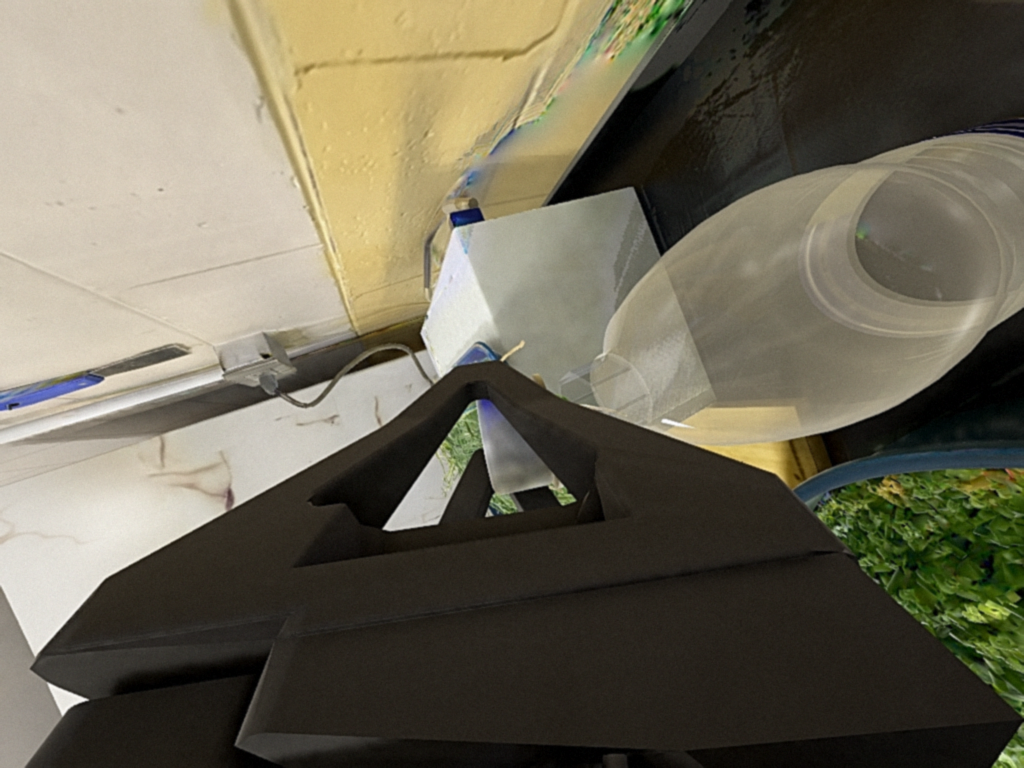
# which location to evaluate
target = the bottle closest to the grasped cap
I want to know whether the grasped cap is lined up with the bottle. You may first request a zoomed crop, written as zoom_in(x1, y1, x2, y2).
zoom_in(450, 300, 660, 510)
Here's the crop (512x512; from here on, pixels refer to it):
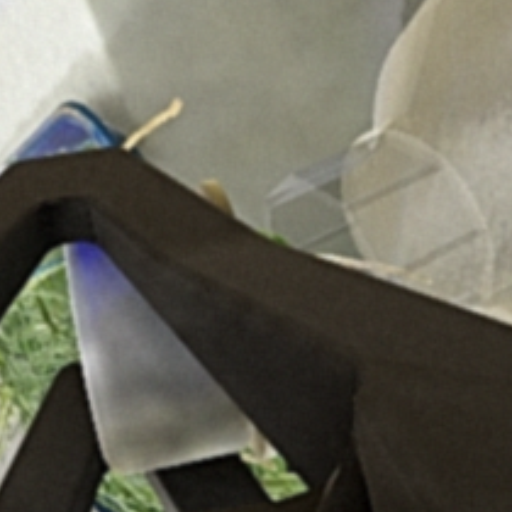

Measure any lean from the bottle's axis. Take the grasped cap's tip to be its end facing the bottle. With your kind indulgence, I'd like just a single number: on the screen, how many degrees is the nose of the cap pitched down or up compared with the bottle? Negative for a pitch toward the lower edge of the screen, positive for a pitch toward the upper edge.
-14.6°

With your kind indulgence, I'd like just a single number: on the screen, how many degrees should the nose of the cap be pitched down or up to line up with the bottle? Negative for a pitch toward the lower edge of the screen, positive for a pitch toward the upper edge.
+14.6°

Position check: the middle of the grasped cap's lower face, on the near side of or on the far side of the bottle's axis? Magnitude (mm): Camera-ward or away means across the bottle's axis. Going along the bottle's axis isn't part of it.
near side, 0.1 mm

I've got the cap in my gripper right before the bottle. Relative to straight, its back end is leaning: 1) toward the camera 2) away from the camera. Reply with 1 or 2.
2

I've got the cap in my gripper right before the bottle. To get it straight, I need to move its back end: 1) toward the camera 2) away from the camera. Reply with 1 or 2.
1

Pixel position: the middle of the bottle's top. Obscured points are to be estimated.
[323, 271]

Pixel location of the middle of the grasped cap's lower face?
[239, 315]

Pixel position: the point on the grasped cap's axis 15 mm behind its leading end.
[114, 341]

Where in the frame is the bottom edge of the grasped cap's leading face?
[271, 457]

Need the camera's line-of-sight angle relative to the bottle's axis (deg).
61.0°

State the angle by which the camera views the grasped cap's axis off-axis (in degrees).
82.1°

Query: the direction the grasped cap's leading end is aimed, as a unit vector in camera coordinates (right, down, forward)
[0.98, -0.19, 0.06]

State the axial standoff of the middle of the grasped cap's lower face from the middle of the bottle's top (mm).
12.7 mm

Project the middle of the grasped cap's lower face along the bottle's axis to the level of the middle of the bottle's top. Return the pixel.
[324, 272]

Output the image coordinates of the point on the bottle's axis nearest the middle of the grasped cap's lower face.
[238, 313]

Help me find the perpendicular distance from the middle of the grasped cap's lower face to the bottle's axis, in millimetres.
0.3 mm
